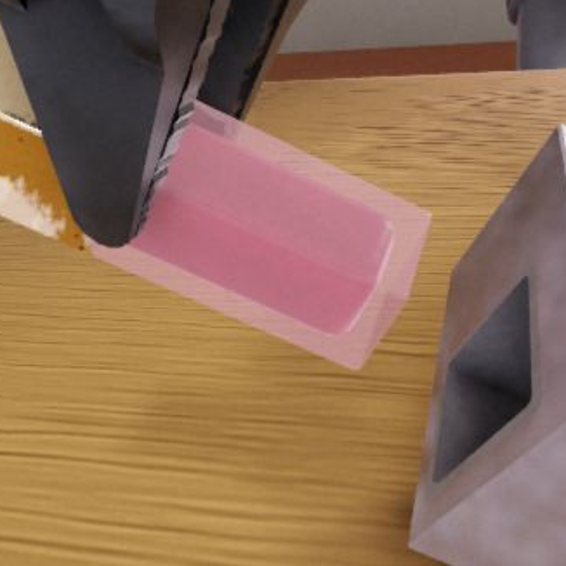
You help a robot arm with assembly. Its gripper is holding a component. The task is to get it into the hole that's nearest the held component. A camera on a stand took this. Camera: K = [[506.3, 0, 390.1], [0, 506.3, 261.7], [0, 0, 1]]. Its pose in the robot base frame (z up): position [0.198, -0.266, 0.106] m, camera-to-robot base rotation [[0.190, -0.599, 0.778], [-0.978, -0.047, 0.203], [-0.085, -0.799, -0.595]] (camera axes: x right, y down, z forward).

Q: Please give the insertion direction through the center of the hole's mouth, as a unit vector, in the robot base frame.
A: [0.00, -0.87, -0.49]
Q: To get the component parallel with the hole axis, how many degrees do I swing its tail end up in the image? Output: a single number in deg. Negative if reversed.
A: 1
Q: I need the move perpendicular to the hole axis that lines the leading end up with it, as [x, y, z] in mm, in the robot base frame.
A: [-9.3, -0.1, 0.2]
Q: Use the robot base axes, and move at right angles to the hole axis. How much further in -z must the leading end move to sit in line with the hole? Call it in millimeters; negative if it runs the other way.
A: -0.2
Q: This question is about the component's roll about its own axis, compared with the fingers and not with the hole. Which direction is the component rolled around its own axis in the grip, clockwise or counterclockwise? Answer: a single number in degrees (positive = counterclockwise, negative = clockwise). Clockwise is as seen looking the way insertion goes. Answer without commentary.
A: -13
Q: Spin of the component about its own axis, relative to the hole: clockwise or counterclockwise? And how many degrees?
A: Clockwise, 6°
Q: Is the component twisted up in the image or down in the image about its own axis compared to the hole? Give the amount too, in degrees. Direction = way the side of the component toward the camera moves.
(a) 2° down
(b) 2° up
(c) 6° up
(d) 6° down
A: d
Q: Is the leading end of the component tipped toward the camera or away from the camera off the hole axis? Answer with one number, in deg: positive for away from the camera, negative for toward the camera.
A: -1
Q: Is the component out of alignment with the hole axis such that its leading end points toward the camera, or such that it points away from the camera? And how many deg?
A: Toward, 1°
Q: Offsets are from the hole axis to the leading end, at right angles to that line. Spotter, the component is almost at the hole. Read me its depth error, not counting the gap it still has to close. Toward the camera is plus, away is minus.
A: -6.9 mm
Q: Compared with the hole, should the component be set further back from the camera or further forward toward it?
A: Further forward
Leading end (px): (396, 294)
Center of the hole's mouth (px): (480, 378)
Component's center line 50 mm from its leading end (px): (95, 155)
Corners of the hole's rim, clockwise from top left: (528, 272), (532, 401), (431, 489), (448, 364)
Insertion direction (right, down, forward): [0.89, 0.43, 0.12]
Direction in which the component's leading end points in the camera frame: [0.90, 0.42, 0.10]
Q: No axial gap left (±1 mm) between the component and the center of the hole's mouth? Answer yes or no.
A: No
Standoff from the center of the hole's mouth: 15.7 mm
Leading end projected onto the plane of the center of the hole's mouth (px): (482, 335)
